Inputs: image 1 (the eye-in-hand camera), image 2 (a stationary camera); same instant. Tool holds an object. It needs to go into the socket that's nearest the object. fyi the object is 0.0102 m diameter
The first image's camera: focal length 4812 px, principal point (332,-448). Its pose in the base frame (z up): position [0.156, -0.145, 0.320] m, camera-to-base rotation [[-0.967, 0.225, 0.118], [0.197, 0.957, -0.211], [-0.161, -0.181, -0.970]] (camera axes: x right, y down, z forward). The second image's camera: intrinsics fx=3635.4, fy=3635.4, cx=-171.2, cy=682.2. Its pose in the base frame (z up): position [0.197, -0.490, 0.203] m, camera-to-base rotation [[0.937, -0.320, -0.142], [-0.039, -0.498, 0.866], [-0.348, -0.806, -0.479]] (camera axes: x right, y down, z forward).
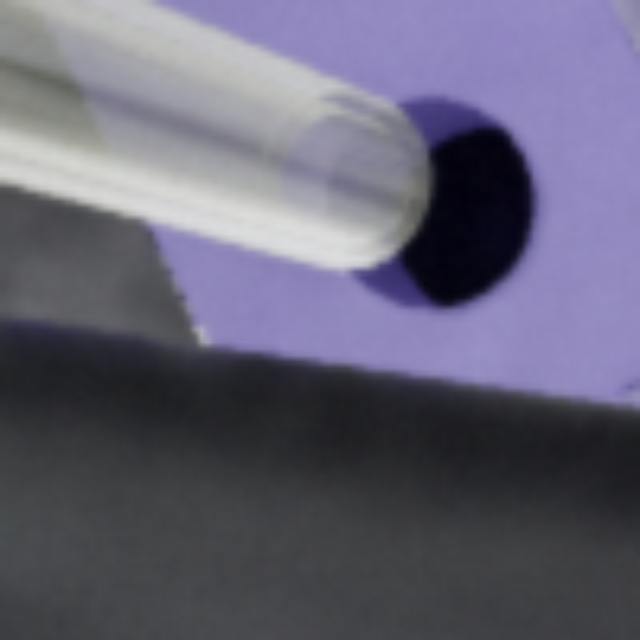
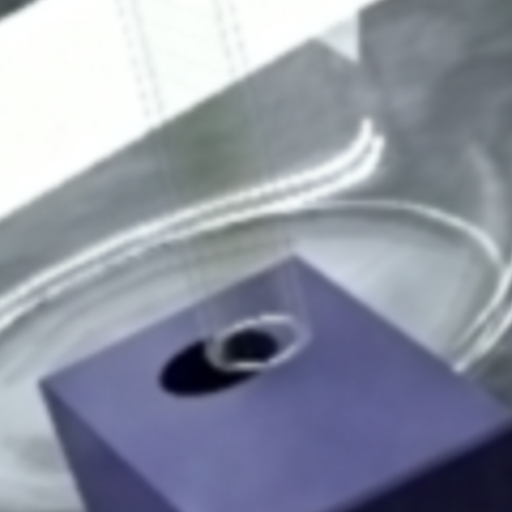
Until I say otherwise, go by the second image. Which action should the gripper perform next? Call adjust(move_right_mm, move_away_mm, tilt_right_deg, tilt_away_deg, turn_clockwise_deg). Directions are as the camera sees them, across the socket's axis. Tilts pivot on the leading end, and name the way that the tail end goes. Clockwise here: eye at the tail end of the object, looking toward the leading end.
adjust(-4.3, 2.2, -4, 3, 0)
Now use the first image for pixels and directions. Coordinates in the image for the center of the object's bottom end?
(345,180)
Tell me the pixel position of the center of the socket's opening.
(430,203)
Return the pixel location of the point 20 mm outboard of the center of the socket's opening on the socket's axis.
(377,184)
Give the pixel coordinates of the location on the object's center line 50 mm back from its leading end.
(92,94)
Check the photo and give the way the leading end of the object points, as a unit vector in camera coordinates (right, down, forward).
[0.24, 0.21, 0.95]
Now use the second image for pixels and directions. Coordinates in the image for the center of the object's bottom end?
(259,345)
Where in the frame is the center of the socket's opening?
(218,362)
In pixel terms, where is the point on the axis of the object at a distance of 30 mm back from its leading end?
(191,69)
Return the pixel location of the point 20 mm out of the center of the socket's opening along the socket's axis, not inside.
(156,185)
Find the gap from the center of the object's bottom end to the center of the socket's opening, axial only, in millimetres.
1.4 mm
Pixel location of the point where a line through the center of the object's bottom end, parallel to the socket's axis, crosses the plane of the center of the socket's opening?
(263,357)
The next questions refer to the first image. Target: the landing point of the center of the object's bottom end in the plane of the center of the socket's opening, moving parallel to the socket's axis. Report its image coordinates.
(349,181)
